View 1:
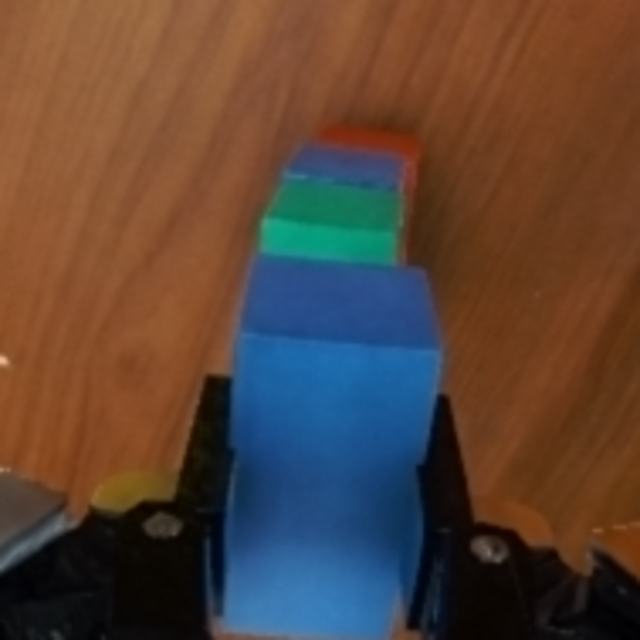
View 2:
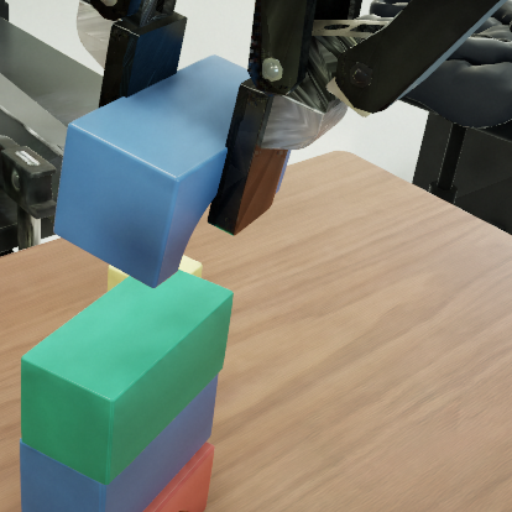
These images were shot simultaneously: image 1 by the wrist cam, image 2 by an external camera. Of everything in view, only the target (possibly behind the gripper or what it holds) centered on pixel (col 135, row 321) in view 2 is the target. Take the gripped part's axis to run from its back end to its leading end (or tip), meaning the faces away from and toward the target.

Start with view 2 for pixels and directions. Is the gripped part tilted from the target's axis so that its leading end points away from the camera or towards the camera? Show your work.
If it were straight, the gripped part would be seen about 61° from end-on
It's seen about 57° from end-on
Its back end leans 61 - 57 = 4° towards the camera, so its leading end points away from the camera
=> Away

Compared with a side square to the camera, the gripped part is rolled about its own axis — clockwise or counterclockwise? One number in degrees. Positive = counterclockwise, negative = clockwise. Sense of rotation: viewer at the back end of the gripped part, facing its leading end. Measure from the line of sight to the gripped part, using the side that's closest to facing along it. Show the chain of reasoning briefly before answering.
Across its leading end, its midline runs from [128, 187] to [223, 237]
Square to the camera, that would run from [117, 199] to [231, 224]
So it's rolled about 27° clockwise
=> -27

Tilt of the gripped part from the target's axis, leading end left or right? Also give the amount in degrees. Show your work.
Leading end at [174, 211]
20 mm back along its center line: [189, 142]
If it were straight, that would be at [181, 138]
The difference has a component of 8.4 px right
At about 4.21 px/mm, that's 8.4 / 4.21 = 2.0 mm
Its back end leans asin(2.0 / 20) = 6° that way, so its leading end points left
=> Left, 6°

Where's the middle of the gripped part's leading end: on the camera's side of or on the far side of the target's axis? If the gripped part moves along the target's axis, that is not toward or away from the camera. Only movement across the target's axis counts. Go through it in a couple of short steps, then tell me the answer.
View 2: leading end at [174, 211], target at [135, 321]
View 1: leading end at [321, 409], target at [317, 354]
Let g be the gap along the axis, d the offset away from view 2's camera, and s the offset to the right in view 2
s ≈ 7.9 mm
In view 2 it looks 27.9 mm out along the axis: 0.81 g + 0.58 d - 0.01 s = 27.9
In view 1 it looks 9.3 mm out along the axis: 0.49 g - 0.65 d - 0.58 s = 9.3
Solving: g = 32.4 mm, d = 3.0 mm
=> Far side
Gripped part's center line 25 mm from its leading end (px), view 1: [318, 495]
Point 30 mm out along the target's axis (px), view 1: [293, 428]
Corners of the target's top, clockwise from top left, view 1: [260, 215], [400, 234], [369, 475], [245, 456]
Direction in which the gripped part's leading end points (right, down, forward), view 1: [-0.02, -0.30, 0.95]
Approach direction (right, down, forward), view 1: [0.10, -0.27, 0.96]
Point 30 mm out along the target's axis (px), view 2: [142, 223]
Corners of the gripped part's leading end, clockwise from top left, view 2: [51, 234], [191, 148], [279, 192], [153, 291]
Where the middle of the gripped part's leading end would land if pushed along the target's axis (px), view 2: [165, 316]
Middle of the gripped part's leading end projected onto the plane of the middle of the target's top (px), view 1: [344, 330]

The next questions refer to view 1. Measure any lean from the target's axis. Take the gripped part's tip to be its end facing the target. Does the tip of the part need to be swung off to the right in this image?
Yes.

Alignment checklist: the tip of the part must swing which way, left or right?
right
